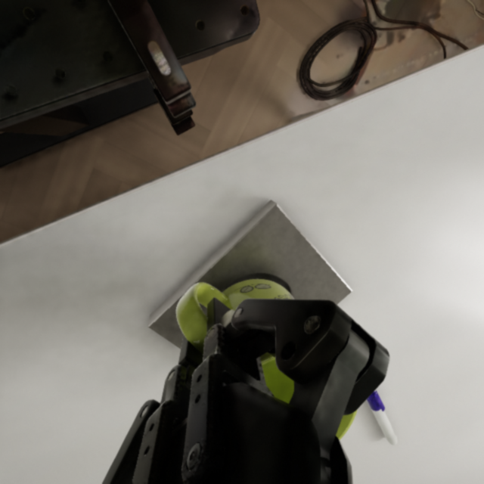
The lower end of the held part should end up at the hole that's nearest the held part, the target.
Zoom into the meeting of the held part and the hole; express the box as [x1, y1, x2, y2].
[100, 210, 360, 470]
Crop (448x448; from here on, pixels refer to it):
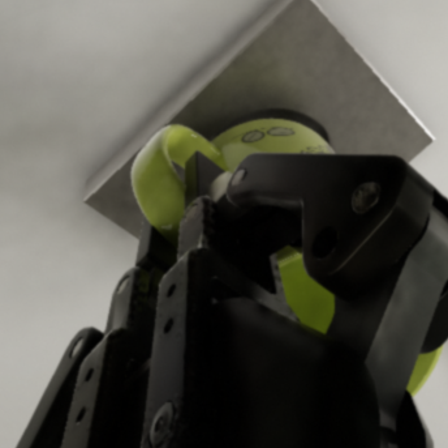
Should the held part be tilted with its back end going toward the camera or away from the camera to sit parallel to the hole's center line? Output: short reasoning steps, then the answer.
If it were straight, the held part would be seen about 38° from end-on
It's seen about 35° from end-on
Its back end leans 38 - 35 = 3° toward the camera, so its leading end points away from the camera
So: Away
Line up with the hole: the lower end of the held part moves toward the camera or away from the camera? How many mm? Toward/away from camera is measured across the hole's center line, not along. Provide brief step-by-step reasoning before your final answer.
Leading end at [263, 192], hole at [267, 177]
Gap along the axis ≈ 22.5 mm
Pushed straight in, it lands at [254, 168]
Its miss has a component of 12.9 px toward the camera
Scale that way ≈ 1.48 px/mm
Offset = 12.9 / 1.48 = 8.7 mm
So: Away, 8.7 mm
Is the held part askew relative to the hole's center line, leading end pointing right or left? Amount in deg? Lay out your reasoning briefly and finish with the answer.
Leading end at [263, 192]
50 mm back along its center line: [290, 259]
If it were straight, that would be at [292, 264]
The difference has a component of 0.1 px left
At about 2.4 px/mm, that's 0.1 / 2.4 = 0.0 mm
Its back end leans asin(0.0 / 50) = 0° that way
So: 0 degrees
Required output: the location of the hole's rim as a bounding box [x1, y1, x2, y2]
[191, 108, 337, 239]
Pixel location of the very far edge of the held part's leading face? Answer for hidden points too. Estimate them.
[289, 253]
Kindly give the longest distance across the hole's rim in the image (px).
151 px
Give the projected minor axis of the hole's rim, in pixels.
125 px
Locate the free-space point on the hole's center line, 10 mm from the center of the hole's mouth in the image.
[271, 187]
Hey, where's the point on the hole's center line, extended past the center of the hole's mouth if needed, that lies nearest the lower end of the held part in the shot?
[277, 201]
